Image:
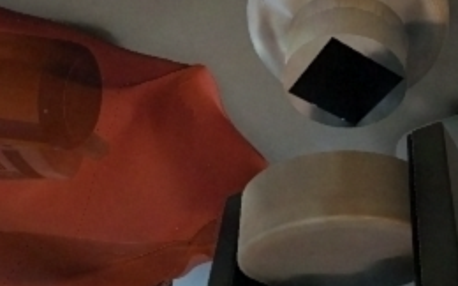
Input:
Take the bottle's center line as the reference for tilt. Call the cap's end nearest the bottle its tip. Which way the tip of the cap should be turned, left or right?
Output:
It should be turned to the right.

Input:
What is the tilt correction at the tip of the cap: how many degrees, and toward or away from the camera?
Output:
6.6° away from the camera

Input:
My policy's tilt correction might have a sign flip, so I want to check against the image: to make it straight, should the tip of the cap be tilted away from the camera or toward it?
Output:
The tip should be tilted away from the camera.

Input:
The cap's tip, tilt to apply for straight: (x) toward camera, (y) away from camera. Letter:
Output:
y
